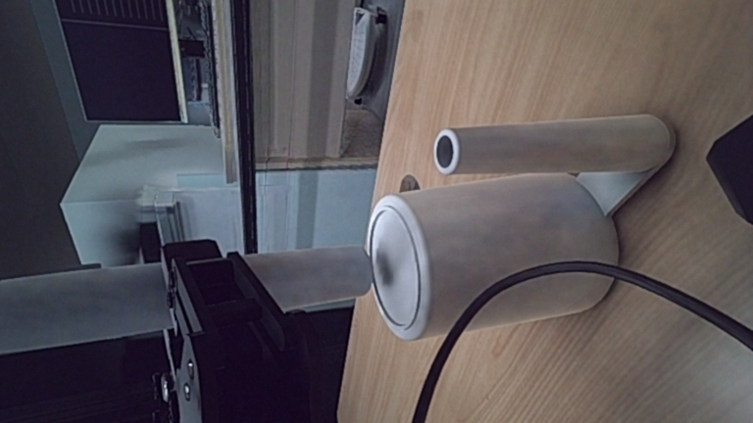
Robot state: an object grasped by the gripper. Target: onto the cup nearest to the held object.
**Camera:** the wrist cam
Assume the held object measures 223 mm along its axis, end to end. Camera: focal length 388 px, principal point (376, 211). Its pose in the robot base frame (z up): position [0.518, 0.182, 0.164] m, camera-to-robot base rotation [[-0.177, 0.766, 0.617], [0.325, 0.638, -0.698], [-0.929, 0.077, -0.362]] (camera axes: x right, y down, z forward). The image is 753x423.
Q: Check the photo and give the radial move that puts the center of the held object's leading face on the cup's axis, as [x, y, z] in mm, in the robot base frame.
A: [-9.8, 8.8, 0.0]
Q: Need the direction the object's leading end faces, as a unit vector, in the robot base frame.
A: [0.14, -0.11, -0.98]
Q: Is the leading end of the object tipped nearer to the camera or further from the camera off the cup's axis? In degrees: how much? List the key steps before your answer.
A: If it were straight, the object would be seen about 72° from end-on
It's seen about 62° from end-on
Its tail end leans 72 - 62 = 10° nearer to the camera, so its leading end points further from the camera
=> 10° further
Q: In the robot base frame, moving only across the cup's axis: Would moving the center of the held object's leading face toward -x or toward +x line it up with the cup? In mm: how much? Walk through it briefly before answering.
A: Move toward the bottom of the picture ≈ 0.5 mm, along [0.64, 0.77, 0.00]
Move further from the camera ≈ -13.2 mm, along [0.77, -0.64, 0.00]
x: 0.5 × 0.64 + -13.2 × 0.77 = -9.8 mm
=> 9.8 mm -x
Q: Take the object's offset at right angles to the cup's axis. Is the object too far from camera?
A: Yes
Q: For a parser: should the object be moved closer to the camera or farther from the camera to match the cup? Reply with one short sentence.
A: It should be moved closer to the camera.
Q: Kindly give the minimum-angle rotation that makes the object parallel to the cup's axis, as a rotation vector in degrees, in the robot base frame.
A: [6, 8, 0]
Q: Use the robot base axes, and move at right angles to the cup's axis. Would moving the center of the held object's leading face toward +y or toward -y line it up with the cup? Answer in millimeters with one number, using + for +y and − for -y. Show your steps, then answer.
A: Move toward the bottom of the picture ≈ 0.5 mm, along [0.64, 0.77, 0.00]
Move further from the camera ≈ -13.2 mm, along [0.77, -0.64, 0.00]
y: 0.5 × 0.77 + -13.2 × -0.64 = 8.8 mm
=> 8.8
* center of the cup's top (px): (392, 266)
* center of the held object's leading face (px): (361, 270)
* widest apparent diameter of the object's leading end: 52 px
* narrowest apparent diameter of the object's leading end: 24 px
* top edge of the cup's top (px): (382, 196)
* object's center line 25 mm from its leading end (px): (311, 276)
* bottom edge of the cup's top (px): (403, 341)
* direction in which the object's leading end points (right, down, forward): [0.85, -0.03, 0.52]
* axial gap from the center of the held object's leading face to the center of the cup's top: 10.7 mm
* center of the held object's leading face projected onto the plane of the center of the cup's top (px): (382, 267)
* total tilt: 10°
